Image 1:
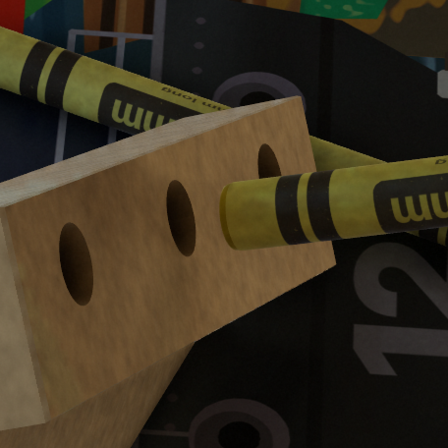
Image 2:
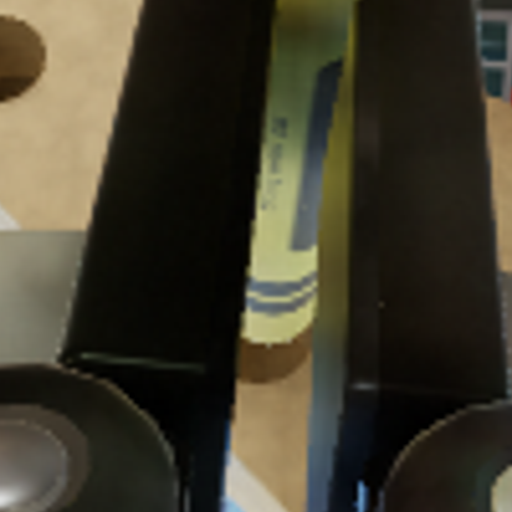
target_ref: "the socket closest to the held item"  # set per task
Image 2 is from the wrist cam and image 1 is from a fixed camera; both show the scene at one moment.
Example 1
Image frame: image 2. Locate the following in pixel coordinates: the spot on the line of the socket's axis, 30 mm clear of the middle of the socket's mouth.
(253, 187)
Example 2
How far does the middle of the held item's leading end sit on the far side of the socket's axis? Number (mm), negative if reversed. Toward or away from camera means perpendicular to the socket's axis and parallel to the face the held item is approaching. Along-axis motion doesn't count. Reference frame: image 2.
0.6
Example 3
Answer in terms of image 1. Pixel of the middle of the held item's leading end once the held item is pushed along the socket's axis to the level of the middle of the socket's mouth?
(182, 226)
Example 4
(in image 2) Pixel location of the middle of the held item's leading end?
(268, 299)
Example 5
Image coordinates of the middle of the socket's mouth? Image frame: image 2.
(260, 331)
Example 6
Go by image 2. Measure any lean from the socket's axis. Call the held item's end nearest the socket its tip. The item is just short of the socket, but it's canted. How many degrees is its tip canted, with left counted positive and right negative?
+4°
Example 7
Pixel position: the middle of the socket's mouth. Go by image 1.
(181, 218)
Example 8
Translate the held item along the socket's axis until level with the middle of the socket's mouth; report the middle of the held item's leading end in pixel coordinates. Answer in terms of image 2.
(269, 323)
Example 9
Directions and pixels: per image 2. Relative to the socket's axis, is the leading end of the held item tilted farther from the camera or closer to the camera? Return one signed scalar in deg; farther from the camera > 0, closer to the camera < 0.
-1
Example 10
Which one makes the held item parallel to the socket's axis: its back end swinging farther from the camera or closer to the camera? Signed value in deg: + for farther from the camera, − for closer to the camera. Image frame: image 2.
-1
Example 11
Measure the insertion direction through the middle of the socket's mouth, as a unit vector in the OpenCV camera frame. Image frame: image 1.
[-0.94, 0.17, 0.28]
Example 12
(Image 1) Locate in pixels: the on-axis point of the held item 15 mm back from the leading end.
(350, 202)
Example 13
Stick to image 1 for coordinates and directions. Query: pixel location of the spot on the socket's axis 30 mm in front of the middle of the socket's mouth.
(422, 173)
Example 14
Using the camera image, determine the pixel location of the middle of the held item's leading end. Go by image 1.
(230, 217)
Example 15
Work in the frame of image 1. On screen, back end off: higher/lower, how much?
Lower, 3°
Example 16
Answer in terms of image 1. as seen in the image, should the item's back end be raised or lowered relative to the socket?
it should be raised.
